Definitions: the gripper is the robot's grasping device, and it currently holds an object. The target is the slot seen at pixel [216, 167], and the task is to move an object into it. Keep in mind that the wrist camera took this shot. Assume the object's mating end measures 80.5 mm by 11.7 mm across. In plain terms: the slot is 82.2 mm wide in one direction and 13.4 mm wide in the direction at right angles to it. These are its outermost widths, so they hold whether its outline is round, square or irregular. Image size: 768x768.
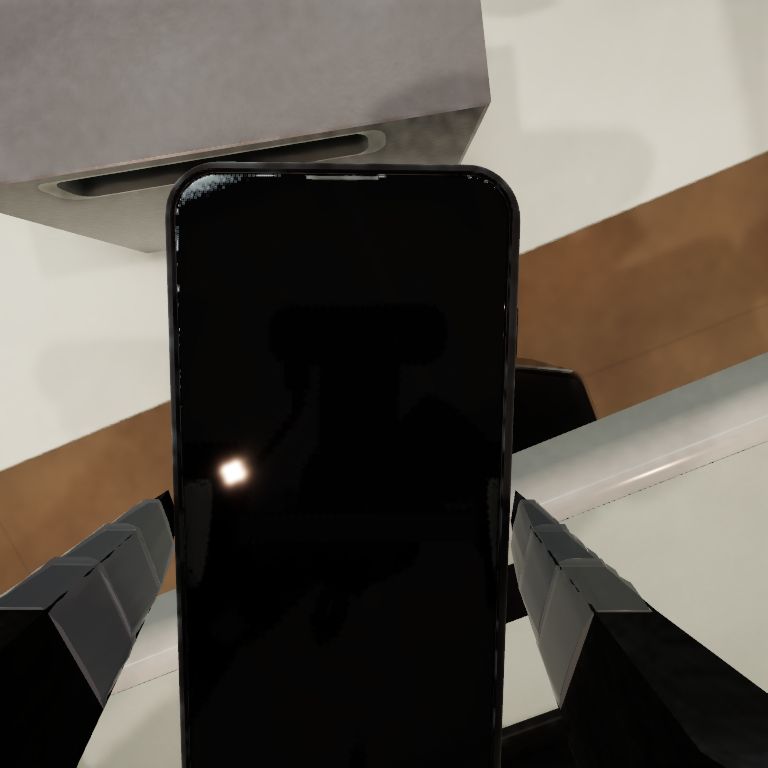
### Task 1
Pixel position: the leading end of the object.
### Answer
(344, 167)
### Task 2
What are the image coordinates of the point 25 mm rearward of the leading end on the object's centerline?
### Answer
(343, 278)
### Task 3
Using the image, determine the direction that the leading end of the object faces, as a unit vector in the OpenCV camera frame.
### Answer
[0.01, -1.00, -0.08]
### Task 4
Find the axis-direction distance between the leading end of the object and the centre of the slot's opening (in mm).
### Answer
11
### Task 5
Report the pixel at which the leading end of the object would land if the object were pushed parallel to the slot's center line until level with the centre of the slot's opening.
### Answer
(336, 117)
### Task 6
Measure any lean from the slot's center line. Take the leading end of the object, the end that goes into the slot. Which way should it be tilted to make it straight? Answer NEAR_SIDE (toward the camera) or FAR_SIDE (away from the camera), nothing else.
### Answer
NEAR_SIDE
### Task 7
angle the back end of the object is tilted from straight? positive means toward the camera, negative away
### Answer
+2°
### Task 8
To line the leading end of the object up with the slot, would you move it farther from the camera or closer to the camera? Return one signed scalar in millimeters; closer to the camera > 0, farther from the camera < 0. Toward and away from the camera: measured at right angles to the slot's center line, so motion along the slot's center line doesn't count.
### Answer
-23
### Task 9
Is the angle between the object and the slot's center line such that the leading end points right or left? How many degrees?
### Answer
10° right
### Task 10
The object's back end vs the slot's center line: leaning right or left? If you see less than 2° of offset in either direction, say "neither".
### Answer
left
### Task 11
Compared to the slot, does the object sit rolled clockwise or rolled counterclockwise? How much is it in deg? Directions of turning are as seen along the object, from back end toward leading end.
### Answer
0°
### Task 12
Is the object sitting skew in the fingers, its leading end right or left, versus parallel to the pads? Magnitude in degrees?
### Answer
1° right
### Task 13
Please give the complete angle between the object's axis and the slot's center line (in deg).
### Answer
10
